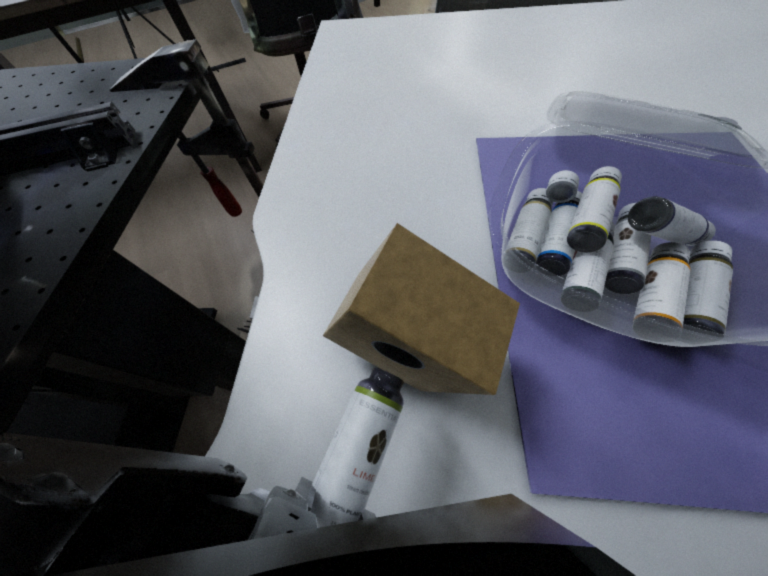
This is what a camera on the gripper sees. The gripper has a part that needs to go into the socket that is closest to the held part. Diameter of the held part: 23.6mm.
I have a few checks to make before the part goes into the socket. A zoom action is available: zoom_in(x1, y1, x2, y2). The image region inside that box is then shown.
zoom_in(230, 270, 510, 550)
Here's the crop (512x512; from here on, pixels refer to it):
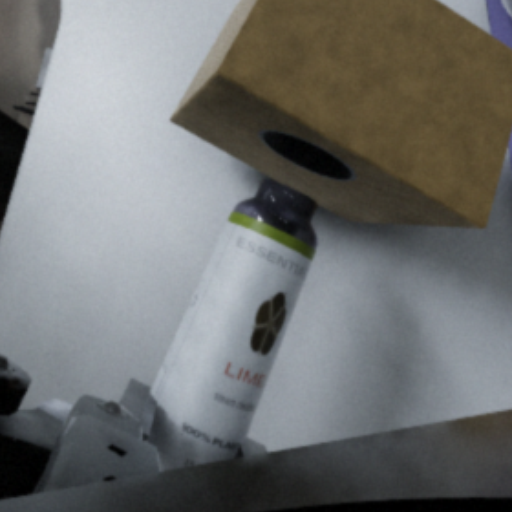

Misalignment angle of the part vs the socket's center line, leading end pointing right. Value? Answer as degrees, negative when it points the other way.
-1

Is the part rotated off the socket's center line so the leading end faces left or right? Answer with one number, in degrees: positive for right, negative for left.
-1

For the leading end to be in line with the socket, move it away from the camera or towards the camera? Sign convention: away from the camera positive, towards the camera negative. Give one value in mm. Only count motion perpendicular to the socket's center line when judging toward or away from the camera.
2.1

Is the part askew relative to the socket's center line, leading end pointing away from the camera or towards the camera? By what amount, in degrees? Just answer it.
1° towards

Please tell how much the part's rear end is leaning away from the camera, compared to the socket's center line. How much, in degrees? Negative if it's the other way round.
1

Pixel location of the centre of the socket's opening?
[306, 156]

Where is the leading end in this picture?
[289, 192]

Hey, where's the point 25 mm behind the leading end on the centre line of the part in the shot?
[249, 289]

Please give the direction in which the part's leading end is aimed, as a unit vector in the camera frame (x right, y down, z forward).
[0.40, -0.82, 0.41]

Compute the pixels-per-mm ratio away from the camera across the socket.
0.9
